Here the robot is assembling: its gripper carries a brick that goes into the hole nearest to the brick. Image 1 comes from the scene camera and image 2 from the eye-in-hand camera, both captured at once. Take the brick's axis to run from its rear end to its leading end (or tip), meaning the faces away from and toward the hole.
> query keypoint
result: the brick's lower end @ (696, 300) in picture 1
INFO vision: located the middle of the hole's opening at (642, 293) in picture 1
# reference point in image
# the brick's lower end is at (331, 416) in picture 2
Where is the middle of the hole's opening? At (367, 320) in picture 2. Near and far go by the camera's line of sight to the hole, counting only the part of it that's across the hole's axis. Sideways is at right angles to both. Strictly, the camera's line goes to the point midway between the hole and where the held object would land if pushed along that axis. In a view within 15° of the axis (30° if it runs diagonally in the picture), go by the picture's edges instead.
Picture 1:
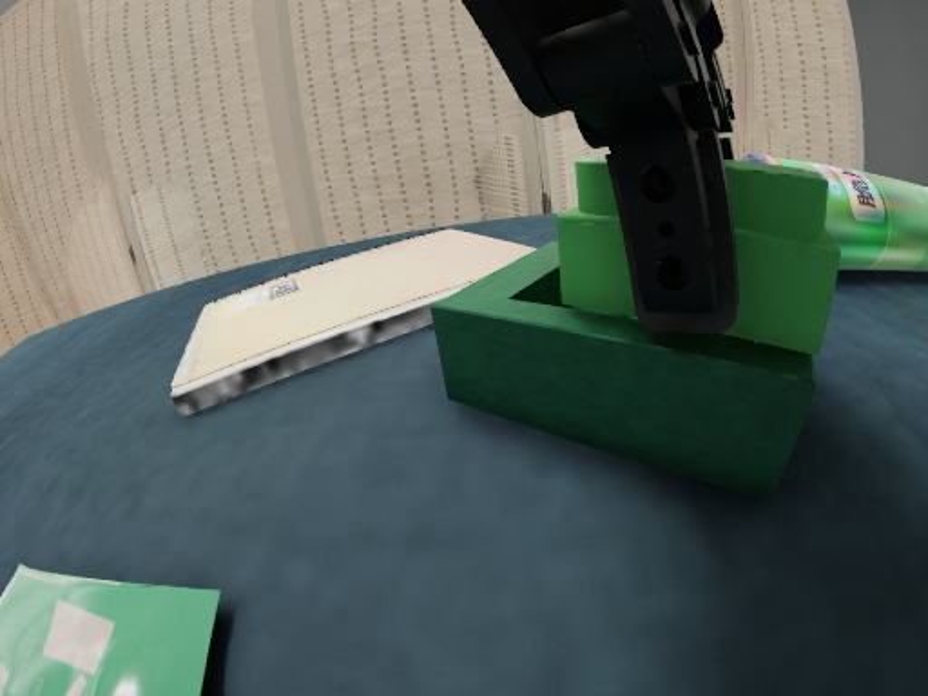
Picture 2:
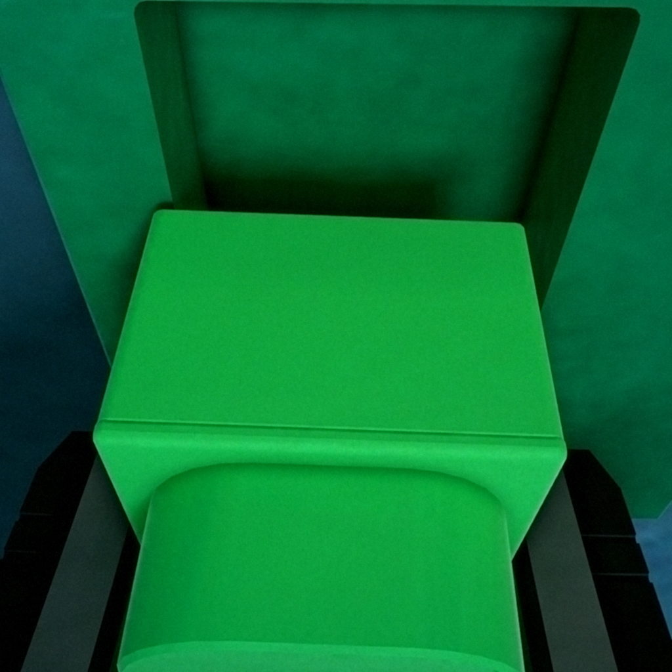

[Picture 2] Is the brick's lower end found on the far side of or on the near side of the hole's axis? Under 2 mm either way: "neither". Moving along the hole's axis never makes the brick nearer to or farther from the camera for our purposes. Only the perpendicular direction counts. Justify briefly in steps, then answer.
Picture 2: leading end at (331, 416), hole at (367, 320)
Picture 1: leading end at (696, 300), hole at (642, 293)
Let g be the gap along the axis, d the offset away from picture 2's camera, and s the offset to the right in picture 2
s ≈ -3.9 mm
In picture 2 it looks 11.4 mm out along the axis: 0.76 g + 0.65 d + 0.02 s = 11.4
In picture 1 it looks 14.4 mm across the axis (right is positive): 0.97 d + 0.23 s = 14.4
Solving: g = 1.6 mm, d = 15.8 mm
Answer: Far side

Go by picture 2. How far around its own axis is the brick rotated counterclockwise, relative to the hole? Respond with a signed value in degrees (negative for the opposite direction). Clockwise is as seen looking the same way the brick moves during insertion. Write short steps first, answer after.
Across its leading end, its midline runs from (197, 411) to (466, 422)
Matched to the hole, that would run from (197, 412) to (466, 421)
So it's rolled about 1° clockwise
Answer: -1

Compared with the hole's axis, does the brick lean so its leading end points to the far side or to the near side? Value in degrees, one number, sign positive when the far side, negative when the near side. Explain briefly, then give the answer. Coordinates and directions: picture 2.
If it were straight, the brick would be seen about 57° from end-on
It's seen about 58° from end-on
Its rear end leans 58 - 57 = 1° to the far side, so its leading end points to the near side
Answer: -1
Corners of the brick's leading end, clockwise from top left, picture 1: (560, 304), (605, 266), (809, 300), (819, 356)
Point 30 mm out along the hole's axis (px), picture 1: (641, 183)
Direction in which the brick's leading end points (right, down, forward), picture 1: [0.15, 0.87, 0.47]
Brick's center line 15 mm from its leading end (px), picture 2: (327, 536)
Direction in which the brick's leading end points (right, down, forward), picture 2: [0.03, -0.78, 0.63]
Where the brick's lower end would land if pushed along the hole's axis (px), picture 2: (332, 405)
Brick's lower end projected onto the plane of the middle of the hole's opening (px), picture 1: (695, 306)
